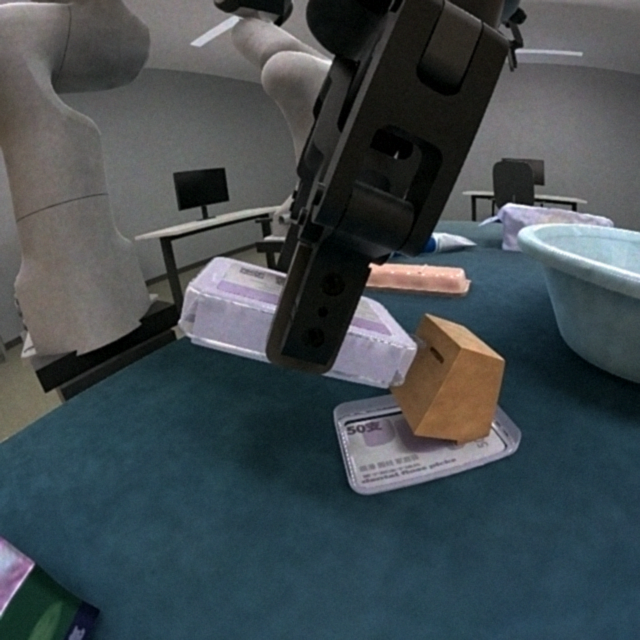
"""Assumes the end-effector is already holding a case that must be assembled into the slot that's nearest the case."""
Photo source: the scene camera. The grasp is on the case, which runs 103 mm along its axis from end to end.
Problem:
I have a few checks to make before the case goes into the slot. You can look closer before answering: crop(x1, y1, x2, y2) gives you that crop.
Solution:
crop(320, 290, 460, 430)
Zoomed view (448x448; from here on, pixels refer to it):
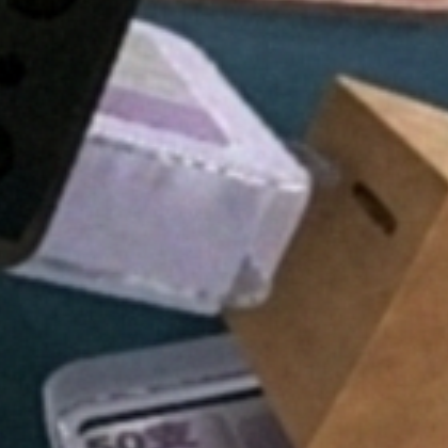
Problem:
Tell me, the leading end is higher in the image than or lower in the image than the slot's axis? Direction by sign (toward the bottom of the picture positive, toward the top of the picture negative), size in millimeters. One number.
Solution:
-3.5
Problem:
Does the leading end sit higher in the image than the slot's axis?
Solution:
Yes
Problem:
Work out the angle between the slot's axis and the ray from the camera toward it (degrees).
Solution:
55°
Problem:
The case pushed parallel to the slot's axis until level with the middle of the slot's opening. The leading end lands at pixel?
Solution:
[345, 173]
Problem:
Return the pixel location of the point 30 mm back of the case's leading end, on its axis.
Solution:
[150, 119]
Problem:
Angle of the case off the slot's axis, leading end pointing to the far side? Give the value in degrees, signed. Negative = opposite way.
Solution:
-1
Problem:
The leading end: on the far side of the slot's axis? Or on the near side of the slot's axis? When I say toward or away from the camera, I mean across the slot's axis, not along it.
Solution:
Far side
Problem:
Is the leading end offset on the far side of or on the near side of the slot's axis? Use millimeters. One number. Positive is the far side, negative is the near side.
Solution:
9.5
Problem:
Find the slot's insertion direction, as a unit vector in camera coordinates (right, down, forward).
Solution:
[0.94, 0.26, 0.23]
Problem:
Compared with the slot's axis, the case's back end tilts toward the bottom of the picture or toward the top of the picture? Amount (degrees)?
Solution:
Down, 1°
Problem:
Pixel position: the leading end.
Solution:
[335, 170]
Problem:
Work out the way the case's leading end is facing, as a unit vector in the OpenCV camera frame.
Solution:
[0.94, 0.25, 0.22]
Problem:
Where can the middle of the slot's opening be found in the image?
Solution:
[373, 207]
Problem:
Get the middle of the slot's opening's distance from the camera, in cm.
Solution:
14.8 cm
